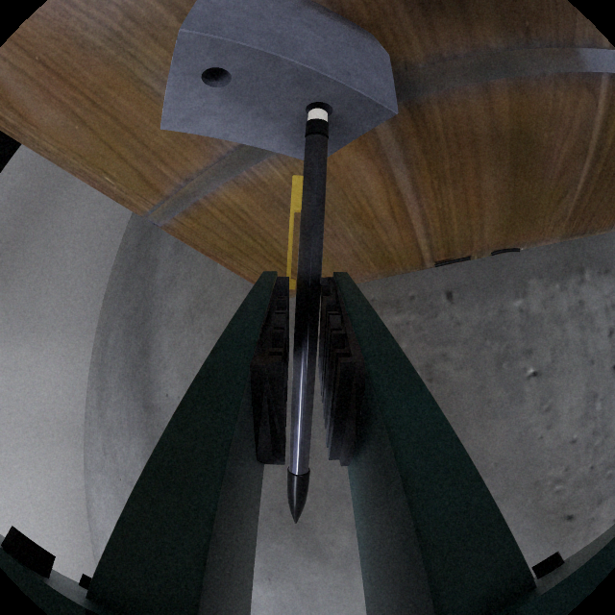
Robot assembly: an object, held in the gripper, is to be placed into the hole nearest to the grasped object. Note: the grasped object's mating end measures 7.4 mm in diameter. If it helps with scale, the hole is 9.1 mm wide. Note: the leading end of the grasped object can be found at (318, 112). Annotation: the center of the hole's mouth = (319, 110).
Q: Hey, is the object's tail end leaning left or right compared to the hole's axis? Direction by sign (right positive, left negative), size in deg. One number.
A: -1

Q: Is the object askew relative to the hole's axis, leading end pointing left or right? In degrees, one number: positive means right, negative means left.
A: 1

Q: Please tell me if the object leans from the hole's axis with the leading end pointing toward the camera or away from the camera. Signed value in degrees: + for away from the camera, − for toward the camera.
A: -6

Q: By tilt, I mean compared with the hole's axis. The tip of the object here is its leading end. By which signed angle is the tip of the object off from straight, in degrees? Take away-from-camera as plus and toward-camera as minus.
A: -6°

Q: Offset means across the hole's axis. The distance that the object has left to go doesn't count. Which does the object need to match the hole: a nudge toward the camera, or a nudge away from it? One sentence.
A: It needs a nudge away from the camera.

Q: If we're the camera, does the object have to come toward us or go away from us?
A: away from us
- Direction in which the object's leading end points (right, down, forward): [0.05, -0.99, -0.11]
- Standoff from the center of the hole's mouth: 2.2 mm
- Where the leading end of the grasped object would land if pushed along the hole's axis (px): (318, 107)
